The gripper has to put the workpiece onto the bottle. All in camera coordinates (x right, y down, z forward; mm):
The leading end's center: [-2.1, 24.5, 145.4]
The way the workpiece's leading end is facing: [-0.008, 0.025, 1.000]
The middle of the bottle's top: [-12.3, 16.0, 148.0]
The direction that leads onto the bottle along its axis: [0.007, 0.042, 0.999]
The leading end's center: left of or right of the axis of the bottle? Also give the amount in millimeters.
Right, 10.2 mm
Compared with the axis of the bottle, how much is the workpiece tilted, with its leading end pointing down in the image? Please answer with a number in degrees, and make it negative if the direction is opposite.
-1
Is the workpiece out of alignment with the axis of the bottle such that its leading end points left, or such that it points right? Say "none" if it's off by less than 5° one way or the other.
none
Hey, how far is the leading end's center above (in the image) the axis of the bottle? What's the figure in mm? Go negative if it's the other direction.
-8.6
